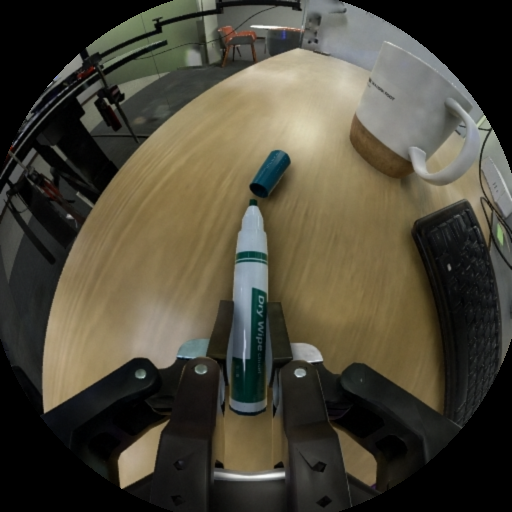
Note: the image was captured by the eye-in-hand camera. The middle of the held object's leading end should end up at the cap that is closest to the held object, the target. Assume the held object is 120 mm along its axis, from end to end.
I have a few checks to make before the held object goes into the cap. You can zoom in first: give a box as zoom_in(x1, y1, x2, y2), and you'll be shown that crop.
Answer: zoom_in(200, 150, 300, 250)
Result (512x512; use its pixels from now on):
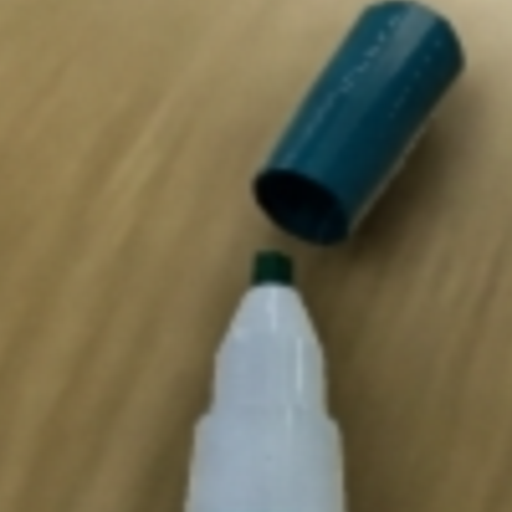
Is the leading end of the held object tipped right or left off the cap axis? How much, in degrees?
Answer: left, 24.5°
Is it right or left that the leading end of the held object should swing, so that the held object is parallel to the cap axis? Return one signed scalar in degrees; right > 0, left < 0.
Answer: 24.5
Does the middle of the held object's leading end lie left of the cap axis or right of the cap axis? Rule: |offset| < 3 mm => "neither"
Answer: neither
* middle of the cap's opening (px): [300, 208]
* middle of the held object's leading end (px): [269, 249]
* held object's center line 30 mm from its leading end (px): [261, 480]
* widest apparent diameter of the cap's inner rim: 103 px
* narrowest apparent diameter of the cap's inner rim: 57 px
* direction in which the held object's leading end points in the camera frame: [0.02, -0.95, 0.30]
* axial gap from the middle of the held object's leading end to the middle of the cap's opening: 0.79 cm
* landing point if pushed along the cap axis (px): [299, 204]
